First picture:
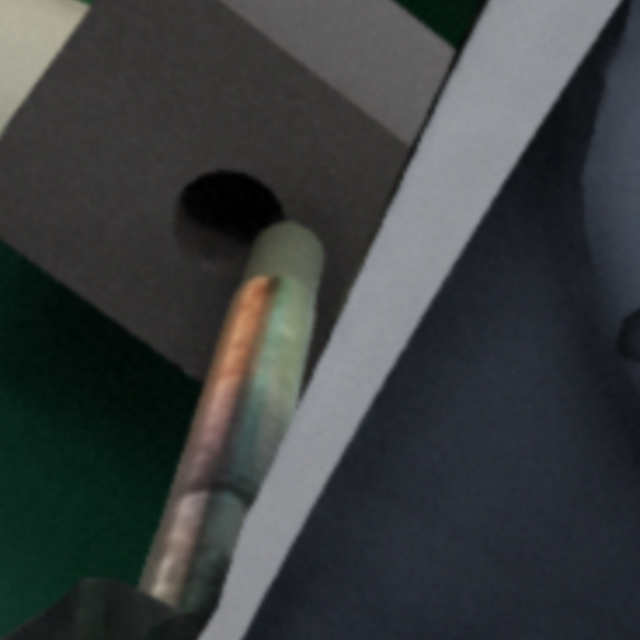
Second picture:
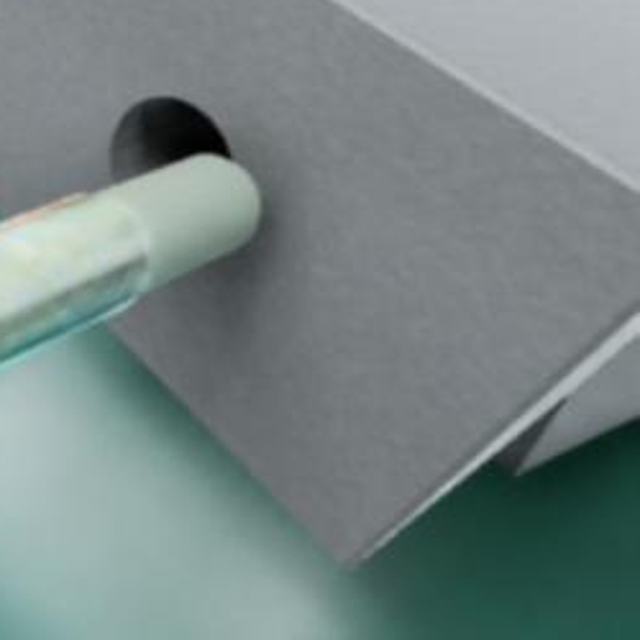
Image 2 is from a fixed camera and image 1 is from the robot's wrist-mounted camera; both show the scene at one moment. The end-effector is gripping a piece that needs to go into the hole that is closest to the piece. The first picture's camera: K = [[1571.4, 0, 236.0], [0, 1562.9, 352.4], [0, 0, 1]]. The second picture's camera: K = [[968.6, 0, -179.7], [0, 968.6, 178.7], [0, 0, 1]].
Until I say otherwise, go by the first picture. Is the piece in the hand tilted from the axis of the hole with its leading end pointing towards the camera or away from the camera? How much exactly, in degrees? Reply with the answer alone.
towards, 2 deg
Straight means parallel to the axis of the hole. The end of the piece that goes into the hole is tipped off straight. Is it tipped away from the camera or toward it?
toward
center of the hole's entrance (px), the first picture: (228, 224)
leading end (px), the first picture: (288, 251)
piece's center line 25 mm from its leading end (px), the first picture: (264, 340)
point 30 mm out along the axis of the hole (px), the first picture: (191, 322)
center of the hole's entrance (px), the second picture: (168, 168)
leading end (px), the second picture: (221, 198)
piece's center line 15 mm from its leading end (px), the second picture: (120, 241)
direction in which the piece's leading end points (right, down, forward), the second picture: [0.82, -0.25, 0.52]
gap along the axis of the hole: 3.6 mm
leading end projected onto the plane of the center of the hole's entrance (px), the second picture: (243, 190)
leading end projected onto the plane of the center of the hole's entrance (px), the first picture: (291, 240)
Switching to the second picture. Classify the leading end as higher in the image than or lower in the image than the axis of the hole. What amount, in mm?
lower, 4.7 mm
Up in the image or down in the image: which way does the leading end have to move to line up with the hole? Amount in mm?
up, 4.7 mm
